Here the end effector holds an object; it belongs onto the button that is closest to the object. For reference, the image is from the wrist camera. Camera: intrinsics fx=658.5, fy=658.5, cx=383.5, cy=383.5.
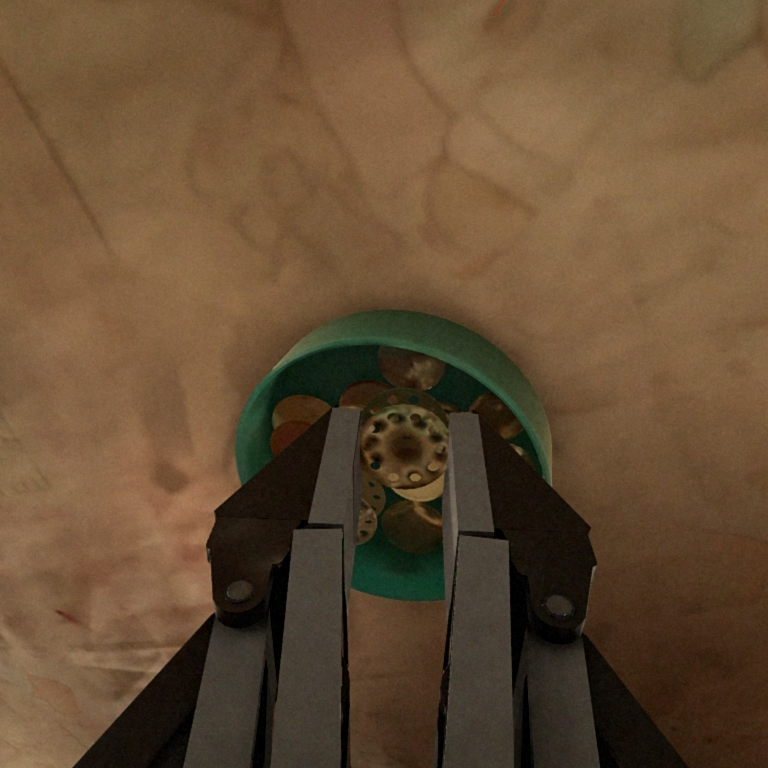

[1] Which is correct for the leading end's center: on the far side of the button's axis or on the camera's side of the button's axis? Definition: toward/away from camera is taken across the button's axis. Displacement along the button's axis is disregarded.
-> Far side
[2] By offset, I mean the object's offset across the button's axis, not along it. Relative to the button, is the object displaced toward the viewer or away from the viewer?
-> Away from the viewer
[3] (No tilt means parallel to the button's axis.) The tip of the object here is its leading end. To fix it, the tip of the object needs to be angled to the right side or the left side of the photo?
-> It needs to be angled to the right side.
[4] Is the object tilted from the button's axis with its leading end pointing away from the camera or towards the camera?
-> Away
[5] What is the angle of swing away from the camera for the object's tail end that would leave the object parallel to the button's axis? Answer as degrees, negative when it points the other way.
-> 12.2
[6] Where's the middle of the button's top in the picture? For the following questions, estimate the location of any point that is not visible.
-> (410, 363)
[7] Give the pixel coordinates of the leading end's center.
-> (403, 427)
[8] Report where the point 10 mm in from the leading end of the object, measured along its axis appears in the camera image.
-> (402, 447)
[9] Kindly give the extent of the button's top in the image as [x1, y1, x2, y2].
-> [377, 332, 444, 393]
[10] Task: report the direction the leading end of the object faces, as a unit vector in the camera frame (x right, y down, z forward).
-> [0.04, -0.37, 0.93]
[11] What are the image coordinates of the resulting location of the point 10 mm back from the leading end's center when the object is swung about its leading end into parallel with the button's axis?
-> (393, 453)
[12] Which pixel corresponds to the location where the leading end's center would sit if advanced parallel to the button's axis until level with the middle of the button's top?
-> (422, 378)
